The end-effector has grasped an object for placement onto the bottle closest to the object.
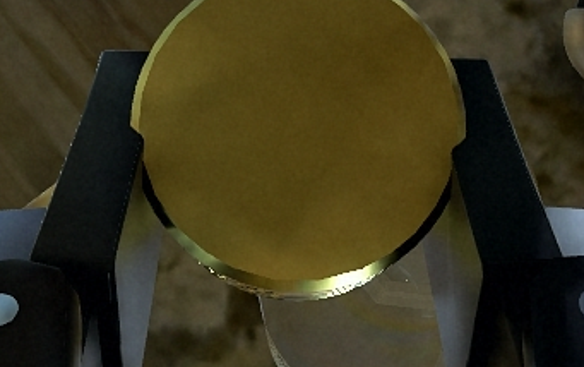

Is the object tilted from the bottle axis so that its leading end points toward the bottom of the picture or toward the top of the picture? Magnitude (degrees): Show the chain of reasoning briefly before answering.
Leading end at x=296, y=154
10 mm back along its center line: x=297, y=135
If it were straight, that would be at x=297, y=128
The difference has a component of 7.2 px toward the bottom of the picture
At about 8.61 px/mm, that's 7.2 / 8.61 = 0.8 mm
Its rear end leans asin(0.8 / 10) = 5° that way, so its leading end points toward the top of the picture
Answer: Up, 5°

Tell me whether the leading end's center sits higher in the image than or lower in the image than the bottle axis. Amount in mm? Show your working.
Leading end at x=296, y=154, bottle at x=431, y=200
Gap along the axis ≈ 22.8 mm
Pushed straight on, it lands at x=294, y=199
Its miss has a component of 0.2 px toward the top of the picture
Scale that way ≈ 6.74 px/mm
Offset = 0.2 / 6.74 = 0.0 mm
Answer: 0.0 mm
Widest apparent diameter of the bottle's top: 225 px
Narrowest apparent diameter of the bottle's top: 211 px
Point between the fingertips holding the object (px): x=296, y=120
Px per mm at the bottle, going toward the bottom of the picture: 6.7
